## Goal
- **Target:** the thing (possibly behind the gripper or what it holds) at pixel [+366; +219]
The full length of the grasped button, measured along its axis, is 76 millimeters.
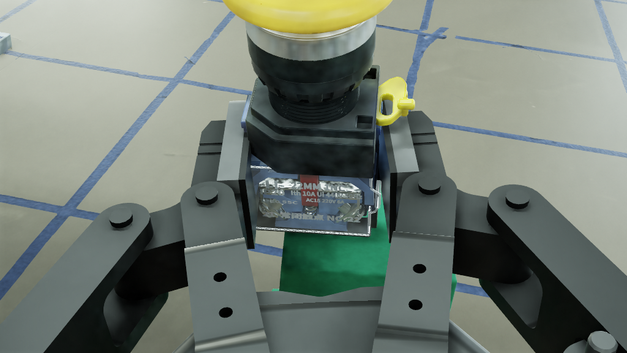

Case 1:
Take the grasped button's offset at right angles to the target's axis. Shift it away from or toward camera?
Away
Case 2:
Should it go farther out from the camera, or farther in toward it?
Farther out from the camera, 5.7 mm.
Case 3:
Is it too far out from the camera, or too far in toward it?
Too far in toward the camera, 5.7 mm.
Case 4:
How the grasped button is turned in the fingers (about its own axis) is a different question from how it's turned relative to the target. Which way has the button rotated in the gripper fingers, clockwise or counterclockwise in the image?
Clockwise
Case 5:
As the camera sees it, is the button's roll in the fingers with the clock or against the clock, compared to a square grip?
with the clock
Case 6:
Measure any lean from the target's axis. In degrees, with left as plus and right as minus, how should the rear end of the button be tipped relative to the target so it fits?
-5.0°
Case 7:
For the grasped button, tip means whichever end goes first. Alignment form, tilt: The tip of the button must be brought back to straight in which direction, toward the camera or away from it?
The tip must be brought back 14.6° toward the camera.
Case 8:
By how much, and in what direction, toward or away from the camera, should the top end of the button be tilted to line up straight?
14.6° away from the camera
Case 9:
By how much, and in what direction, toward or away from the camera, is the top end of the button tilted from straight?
14.6° toward the camera
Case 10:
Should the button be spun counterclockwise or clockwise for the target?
Counterclockwise
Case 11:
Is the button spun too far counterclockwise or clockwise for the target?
Clockwise
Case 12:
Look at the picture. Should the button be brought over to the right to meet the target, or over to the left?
right
